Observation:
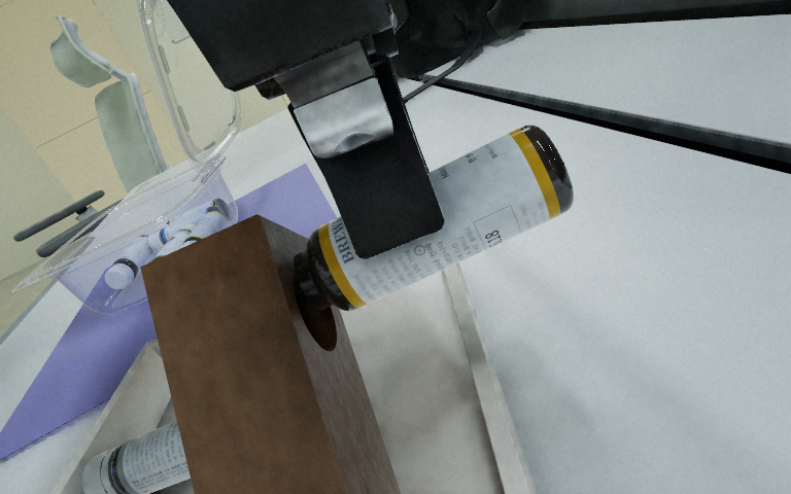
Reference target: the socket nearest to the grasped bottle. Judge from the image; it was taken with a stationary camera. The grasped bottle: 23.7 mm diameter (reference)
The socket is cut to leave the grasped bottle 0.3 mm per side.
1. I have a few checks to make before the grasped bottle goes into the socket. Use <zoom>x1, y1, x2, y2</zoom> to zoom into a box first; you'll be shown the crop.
<zoom>210, 20, 660, 470</zoom>
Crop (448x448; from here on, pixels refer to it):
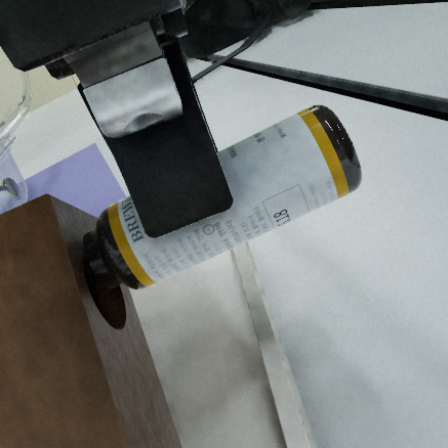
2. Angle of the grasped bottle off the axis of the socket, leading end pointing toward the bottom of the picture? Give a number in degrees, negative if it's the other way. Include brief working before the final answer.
Leading end at (99, 260)
50 mm back along its center line: (272, 177)
If it were straight, that would be at (276, 186)
The difference has a component of 9.4 px toward the top of the picture
At about 3.99 px/mm, that's 9.4 / 3.99 = 2.4 mm
Its back end leans asin(2.4 / 50) = 3° that way, so its leading end points toward the bottom of the picture
So: +3
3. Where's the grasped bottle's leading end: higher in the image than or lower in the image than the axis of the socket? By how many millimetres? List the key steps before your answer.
Leading end at (99, 260), socket at (105, 286)
Gap along the axis ≈ 2.4 mm
Pushed straight in, it lands at (91, 264)
Its miss has a component of 26.5 px toward the top of the picture
Scale that way ≈ 3.72 px/mm
Offset = 26.5 / 3.72 = 7.1 mm
So: 7.1 mm higher
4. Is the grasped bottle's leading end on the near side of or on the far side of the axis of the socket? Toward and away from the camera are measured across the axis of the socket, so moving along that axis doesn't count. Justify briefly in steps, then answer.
Leading end at (99, 260), socket at (105, 286)
Gap along the axis ≈ 2.4 mm
Pushed straight in, it lands at (91, 264)
Its miss has a component of 4.5 px to the near side
Scale that way ≈ 1.27 px/mm
Offset = 4.5 / 1.27 = 3.5 mm
So: near side
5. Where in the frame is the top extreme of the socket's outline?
(88, 245)
